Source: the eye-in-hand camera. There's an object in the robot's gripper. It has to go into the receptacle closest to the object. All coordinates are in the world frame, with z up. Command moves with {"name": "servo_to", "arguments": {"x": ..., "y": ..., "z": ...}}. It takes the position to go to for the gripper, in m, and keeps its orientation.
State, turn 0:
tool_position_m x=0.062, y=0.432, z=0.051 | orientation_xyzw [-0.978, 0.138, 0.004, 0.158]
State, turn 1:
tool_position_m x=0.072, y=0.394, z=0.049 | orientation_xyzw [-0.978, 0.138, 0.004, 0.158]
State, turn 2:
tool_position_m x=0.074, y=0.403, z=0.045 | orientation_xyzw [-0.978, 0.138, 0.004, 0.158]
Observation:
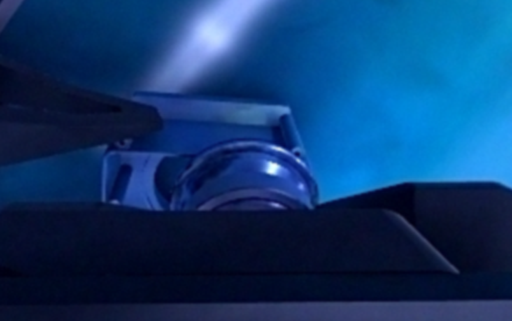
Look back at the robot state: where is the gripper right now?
x=0.074, y=0.403, z=0.045
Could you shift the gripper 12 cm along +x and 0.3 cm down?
{"name": "servo_to", "arguments": {"x": 0.194, "y": 0.403, "z": 0.042}}
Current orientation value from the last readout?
[-0.978, 0.138, 0.004, 0.158]
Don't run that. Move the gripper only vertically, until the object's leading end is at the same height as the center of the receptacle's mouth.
{"name": "servo_to", "arguments": {"x": 0.074, "y": 0.403, "z": 0.033}}
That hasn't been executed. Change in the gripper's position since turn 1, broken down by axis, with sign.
x=0.002, y=0.009, z=-0.004
